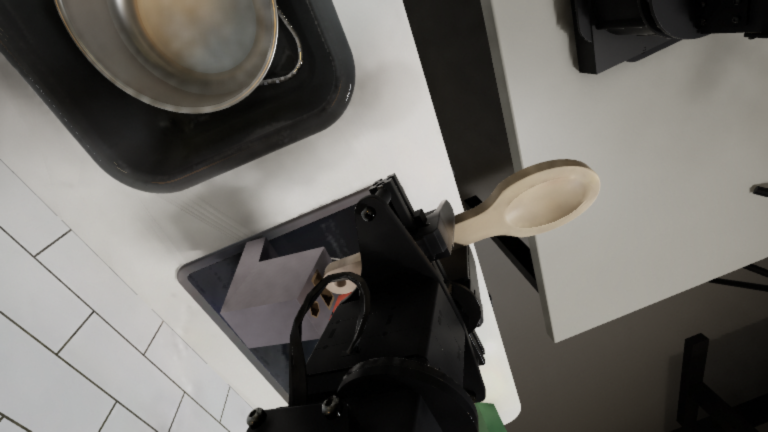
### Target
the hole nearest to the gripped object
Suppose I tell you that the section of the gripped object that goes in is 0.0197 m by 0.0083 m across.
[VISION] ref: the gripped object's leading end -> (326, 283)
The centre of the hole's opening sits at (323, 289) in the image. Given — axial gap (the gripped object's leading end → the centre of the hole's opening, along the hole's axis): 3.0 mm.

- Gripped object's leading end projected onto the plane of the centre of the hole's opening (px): (322, 283)
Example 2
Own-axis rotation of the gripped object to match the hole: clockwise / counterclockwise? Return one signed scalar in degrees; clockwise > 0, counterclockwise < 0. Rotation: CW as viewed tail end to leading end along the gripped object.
+4.1
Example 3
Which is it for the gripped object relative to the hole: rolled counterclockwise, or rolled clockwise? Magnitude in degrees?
4.1° counterclockwise
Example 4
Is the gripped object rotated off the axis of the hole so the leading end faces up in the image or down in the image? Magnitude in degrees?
8.9° down
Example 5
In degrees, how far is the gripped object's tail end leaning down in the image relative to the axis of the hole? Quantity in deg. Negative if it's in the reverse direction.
-8.9
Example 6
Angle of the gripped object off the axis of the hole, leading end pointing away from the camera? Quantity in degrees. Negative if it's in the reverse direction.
-0.5
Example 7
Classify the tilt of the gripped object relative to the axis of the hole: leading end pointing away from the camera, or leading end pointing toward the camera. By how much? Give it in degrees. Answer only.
0.5° toward
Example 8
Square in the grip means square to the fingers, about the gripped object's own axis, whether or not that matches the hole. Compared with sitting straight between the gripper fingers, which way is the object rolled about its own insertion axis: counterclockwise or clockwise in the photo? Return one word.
counterclockwise
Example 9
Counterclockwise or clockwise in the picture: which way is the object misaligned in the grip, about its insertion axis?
counterclockwise
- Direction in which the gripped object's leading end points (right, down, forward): [-0.88, 0.38, 0.28]
